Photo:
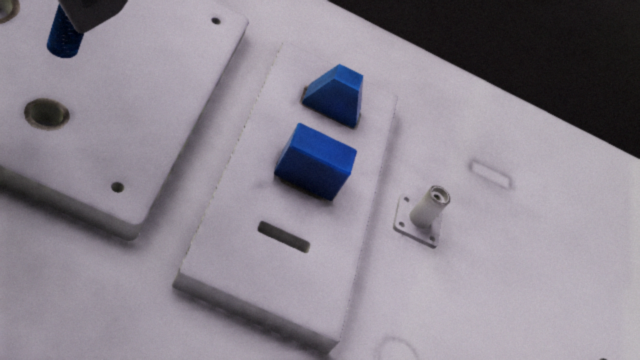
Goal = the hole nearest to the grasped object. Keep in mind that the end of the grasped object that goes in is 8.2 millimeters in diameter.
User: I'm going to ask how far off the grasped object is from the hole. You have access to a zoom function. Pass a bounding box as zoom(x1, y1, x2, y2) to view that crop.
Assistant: zoom(0, 30, 200, 230)
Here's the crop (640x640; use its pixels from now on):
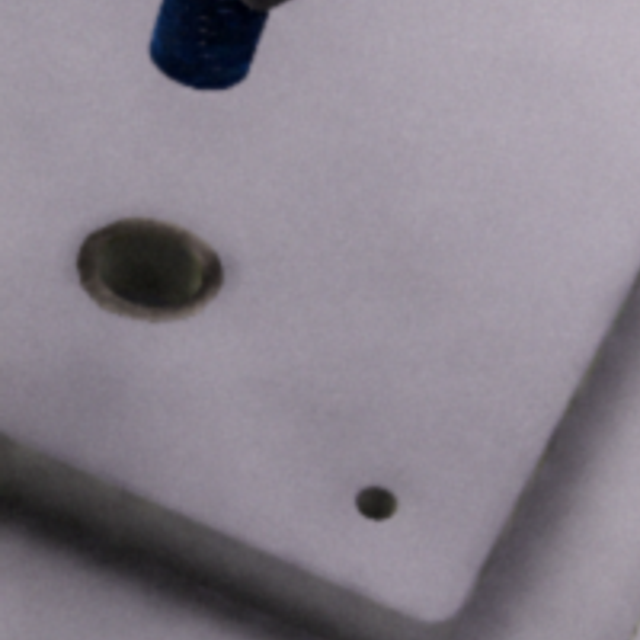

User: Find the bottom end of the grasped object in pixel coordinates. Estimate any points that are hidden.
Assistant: (199, 57)

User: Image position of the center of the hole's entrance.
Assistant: (149, 269)

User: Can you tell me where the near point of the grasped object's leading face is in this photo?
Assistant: (192, 90)

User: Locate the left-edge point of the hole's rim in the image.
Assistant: (96, 258)

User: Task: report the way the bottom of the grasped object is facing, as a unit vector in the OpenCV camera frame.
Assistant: [-0.46, 0.60, 0.65]

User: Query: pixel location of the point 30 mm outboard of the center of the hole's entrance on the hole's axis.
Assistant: (195, 33)

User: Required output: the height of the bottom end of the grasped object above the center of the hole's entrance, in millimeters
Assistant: 29 mm

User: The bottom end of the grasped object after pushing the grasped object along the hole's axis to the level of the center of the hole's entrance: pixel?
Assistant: (154, 283)

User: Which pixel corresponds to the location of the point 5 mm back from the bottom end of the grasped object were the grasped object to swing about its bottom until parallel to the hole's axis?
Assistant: (207, 14)

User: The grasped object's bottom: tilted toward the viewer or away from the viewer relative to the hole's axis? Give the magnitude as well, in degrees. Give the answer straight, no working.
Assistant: toward, 2°

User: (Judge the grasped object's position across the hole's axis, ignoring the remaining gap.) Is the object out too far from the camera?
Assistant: No

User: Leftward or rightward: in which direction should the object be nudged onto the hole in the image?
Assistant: Leftward

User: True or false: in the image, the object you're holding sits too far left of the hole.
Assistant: False

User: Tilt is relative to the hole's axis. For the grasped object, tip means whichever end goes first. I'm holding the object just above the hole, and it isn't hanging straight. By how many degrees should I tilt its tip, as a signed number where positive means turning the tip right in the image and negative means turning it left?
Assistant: 5°
